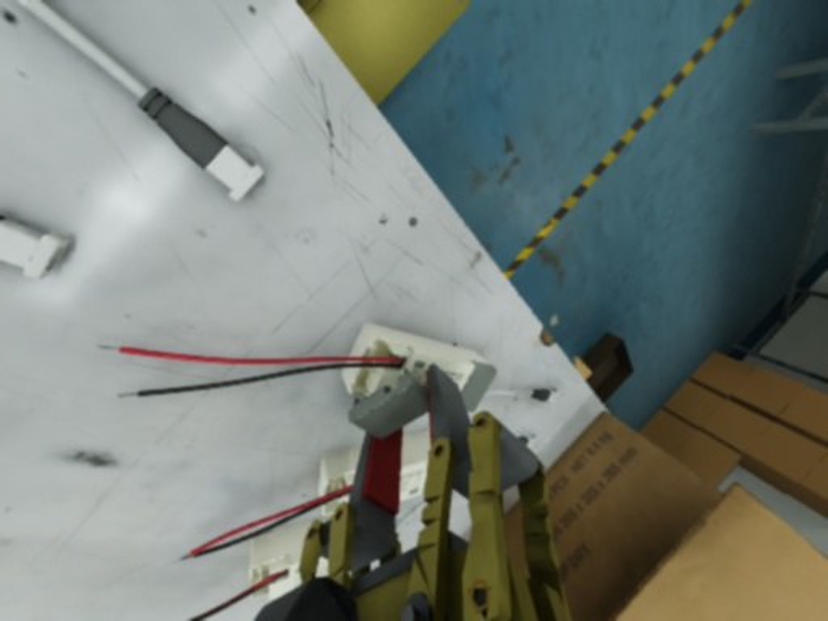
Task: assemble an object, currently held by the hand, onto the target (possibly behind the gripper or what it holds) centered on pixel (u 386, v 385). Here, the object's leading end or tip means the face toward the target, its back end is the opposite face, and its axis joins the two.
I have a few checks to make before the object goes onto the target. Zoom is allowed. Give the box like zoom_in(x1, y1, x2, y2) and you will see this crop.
zoom_in(300, 320, 470, 490)
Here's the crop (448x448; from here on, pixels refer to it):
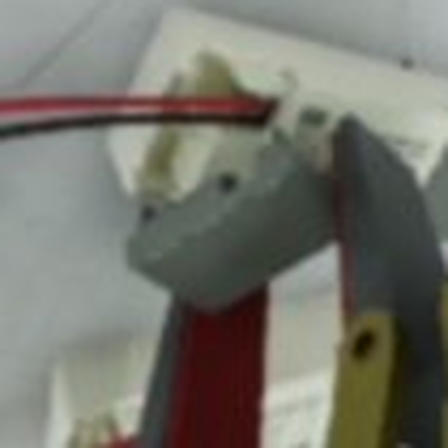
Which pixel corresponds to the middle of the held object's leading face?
[237, 186]
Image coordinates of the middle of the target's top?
[227, 171]
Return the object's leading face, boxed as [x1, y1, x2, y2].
[141, 120, 331, 245]
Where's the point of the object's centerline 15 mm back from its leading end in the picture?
[246, 245]
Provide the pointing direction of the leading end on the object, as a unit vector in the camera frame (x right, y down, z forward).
[-0.18, -0.57, 0.80]
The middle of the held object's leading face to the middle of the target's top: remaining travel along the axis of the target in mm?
8.2 mm
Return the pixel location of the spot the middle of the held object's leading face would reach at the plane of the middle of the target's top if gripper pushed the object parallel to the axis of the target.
[224, 163]
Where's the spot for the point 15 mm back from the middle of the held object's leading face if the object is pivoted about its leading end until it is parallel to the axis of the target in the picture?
[264, 233]
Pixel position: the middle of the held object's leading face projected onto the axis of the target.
[240, 194]
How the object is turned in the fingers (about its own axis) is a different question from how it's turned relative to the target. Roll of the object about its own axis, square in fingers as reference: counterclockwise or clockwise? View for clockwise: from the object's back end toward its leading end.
clockwise
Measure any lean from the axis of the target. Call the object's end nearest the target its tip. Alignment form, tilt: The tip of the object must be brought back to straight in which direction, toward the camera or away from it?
The tip must be brought back 3.5° away from the camera.
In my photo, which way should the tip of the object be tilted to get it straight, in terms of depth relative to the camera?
Away from the camera
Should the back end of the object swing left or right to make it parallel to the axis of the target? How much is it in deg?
right, 16.6°
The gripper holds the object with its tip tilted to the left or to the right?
The tip is tilted to the right.
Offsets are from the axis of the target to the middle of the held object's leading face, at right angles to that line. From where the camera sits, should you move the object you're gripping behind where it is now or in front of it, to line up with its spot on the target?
Behind
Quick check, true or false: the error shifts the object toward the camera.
True
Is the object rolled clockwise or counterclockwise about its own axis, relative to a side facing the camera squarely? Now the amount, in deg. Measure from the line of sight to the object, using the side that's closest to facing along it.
counterclockwise, 31.3°
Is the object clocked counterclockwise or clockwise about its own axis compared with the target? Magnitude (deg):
clockwise, 25.3°
